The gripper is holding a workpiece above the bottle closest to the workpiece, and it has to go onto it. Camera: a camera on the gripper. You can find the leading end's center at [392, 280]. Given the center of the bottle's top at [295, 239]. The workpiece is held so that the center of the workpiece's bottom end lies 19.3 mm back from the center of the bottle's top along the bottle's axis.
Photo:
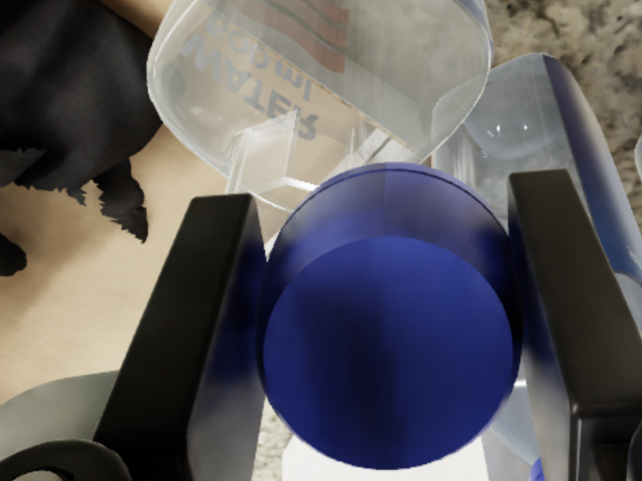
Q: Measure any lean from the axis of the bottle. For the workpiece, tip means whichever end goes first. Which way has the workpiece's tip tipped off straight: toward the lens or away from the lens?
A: Away from the lens, by 27°.

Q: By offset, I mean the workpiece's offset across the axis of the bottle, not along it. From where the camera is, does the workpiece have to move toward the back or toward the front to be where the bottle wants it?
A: back

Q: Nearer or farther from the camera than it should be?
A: nearer

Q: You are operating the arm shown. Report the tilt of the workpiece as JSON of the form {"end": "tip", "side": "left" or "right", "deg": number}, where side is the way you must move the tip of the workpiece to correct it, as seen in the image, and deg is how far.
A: {"end": "tip", "side": "left", "deg": 4}

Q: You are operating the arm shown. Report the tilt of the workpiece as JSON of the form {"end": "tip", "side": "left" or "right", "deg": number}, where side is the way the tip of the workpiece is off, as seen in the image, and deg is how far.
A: {"end": "tip", "side": "right", "deg": 4}

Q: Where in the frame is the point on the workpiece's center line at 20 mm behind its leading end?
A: [387, 350]

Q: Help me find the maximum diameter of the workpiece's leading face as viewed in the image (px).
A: 246 px

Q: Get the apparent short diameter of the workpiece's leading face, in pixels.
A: 233 px

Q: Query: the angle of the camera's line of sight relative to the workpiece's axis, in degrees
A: 20°

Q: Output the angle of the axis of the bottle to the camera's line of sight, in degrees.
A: 46°

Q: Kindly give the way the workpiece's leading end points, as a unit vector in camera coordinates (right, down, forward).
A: [0.00, -0.16, 0.99]

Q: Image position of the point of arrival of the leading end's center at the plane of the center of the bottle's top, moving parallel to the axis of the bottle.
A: [392, 181]

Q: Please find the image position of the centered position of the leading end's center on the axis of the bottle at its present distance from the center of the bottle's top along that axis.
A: [280, 340]

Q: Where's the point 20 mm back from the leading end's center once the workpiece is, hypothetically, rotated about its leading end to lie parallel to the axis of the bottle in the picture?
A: [392, 422]
